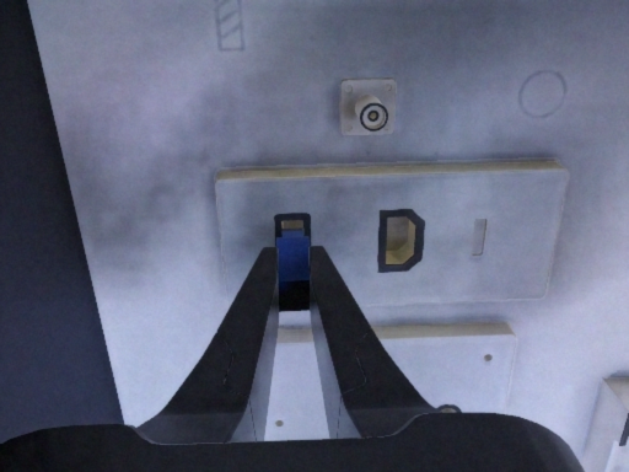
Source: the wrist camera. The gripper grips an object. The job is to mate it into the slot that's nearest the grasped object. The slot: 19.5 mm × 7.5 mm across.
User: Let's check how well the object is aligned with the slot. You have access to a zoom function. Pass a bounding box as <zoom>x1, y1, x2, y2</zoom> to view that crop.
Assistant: <zoom>240, 180, 380, 320</zoom>
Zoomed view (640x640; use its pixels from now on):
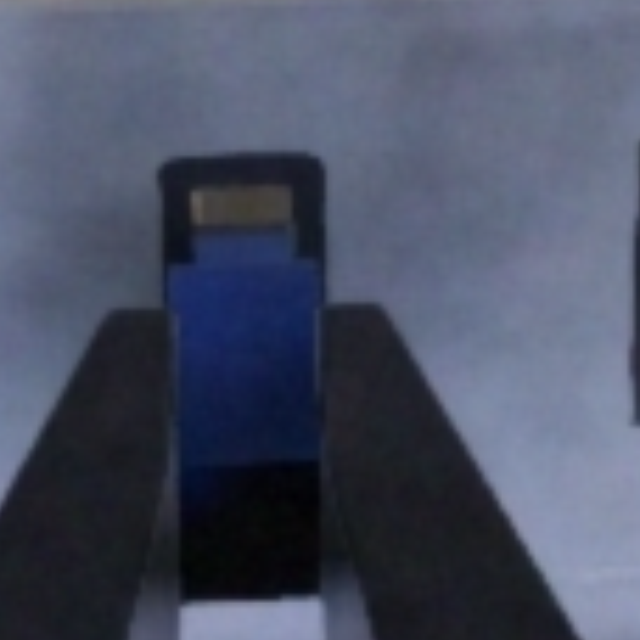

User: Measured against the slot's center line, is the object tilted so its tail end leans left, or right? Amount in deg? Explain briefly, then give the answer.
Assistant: Leading end at [249, 342]
20 mm back along its center line: [252, 485]
If it were straight, that would be at [248, 485]
The difference has a component of 4.1 px right
At about 15.97 px/mm, that's 4.1 / 15.97 = 0.3 mm
Its tail end leans asin(0.3 / 20) = 1° that way, so its leading end points left
So: right, 1 degree

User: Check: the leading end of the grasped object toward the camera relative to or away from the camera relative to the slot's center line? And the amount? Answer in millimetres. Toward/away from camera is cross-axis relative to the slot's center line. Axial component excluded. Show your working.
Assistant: Leading end at [249, 342], slot at [246, 305]
Gap along the axis ≈ 11.9 mm
Pushed straight in, it lands at [249, 271]
Its miss has a component of 34.1 px toward the camera
Scale that way ≈ 12.03 px/mm
Offset = 34.1 / 12.03 = 2.8 mm
So: toward, 2.8 mm

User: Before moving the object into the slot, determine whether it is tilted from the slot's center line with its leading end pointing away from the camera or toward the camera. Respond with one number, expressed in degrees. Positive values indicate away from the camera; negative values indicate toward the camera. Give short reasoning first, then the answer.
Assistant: If it were straight, the object would be seen about 27° from end-on
It's seen about 27° from end-on
Its tail end leans 27 - 27 = 0°
So: 0

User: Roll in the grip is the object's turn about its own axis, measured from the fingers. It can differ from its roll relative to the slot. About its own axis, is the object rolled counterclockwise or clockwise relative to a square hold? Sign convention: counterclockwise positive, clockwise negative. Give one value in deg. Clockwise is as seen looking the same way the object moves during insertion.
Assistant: 2
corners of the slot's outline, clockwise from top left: [190, 187], [292, 184], [300, 417], [203, 420]
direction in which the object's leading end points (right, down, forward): [-0.05, -0.42, 0.91]
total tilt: 1 degree
